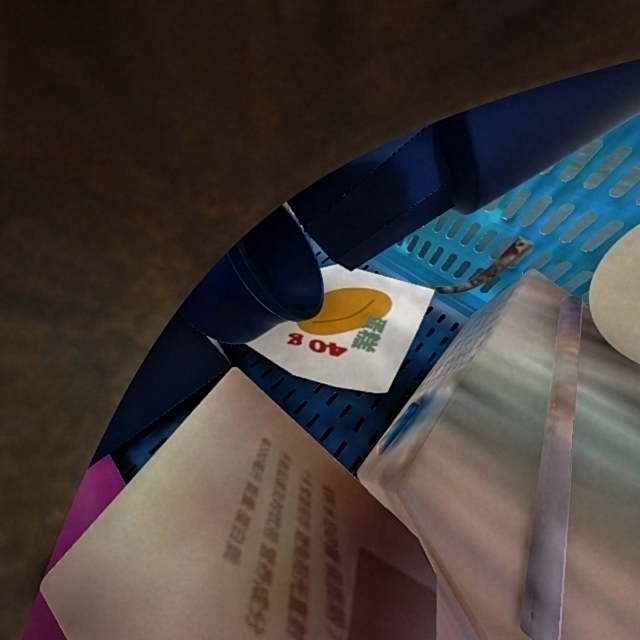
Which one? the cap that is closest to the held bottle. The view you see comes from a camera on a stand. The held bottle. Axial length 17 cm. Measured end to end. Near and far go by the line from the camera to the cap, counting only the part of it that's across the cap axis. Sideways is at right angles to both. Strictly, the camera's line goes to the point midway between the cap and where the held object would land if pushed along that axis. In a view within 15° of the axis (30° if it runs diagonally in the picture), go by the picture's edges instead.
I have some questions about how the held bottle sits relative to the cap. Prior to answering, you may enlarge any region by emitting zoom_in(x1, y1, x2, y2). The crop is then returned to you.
zoom_in(60, 90, 400, 430)
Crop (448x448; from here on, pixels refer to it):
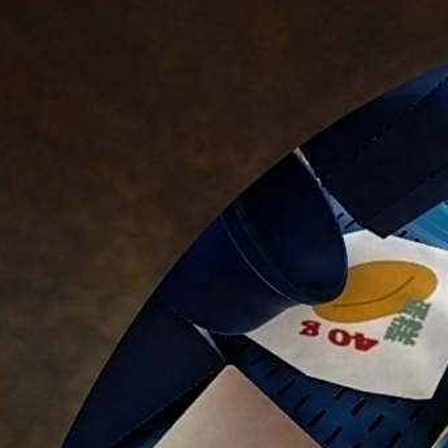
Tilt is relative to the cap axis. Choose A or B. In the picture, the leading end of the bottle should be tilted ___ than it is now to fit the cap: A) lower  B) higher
B
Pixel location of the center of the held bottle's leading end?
(338, 158)
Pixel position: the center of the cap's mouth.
(300, 213)
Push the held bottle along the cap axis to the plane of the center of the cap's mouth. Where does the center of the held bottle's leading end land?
(286, 191)
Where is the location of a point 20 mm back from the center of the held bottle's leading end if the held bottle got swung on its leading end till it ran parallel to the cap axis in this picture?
(425, 104)
